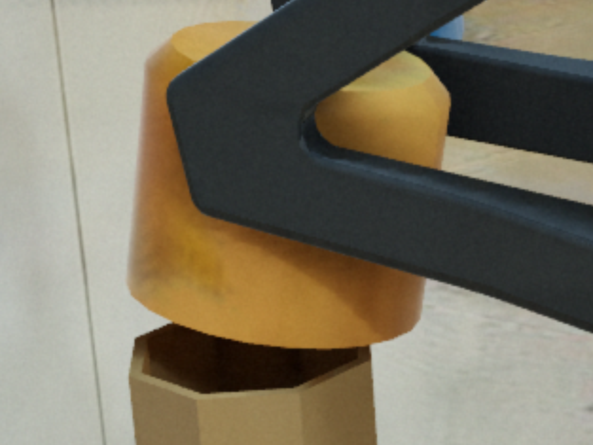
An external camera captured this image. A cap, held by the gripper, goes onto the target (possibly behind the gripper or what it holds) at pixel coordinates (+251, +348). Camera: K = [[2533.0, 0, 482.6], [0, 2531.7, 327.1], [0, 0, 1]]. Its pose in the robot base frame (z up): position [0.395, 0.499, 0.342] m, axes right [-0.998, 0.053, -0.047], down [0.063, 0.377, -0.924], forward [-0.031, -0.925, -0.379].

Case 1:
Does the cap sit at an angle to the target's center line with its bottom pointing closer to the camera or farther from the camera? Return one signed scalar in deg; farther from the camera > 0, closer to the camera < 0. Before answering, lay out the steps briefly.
Bottom at (274, 295)
10 mm back along its center line: (285, 211)
If it were straight, that would be at (267, 212)
The difference has a component of 0.8 px farther from the camera
At about 2.96 px/mm, that's 0.8 / 2.96 = 0.3 mm
Its top leans asin(0.3 / 10) = 2° that way, so its bottom points closer to the camera
=> -2
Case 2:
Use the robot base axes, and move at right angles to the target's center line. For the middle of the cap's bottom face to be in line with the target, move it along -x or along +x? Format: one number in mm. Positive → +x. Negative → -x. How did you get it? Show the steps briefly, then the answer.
Move right ≈ -3.1 mm, along [-1.00, -0.06, 0.00]
Move farther from the camera ≈ -6.9 mm, along [0.06, -1.00, 0.00]
x: -3.1 × -1.0 + -6.9 × 0.06 = 2.7 mm
=> +2.7
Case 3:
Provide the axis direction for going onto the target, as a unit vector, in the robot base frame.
[0.00, 0.00, -1.00]
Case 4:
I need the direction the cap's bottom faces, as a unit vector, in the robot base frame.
[0.20, 0.04, -0.98]
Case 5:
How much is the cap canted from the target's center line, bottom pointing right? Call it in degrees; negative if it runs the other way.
-12
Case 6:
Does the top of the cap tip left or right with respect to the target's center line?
right
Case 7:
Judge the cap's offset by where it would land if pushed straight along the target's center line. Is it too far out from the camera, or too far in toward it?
Too far out from the camera, 6.9 mm.
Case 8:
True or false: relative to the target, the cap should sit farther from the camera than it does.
False
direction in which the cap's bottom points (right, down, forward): [-0.15, 0.93, 0.33]
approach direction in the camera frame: [0.05, 0.92, 0.38]
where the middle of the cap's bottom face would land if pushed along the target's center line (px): (276, 323)
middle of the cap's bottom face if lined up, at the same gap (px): (248, 319)
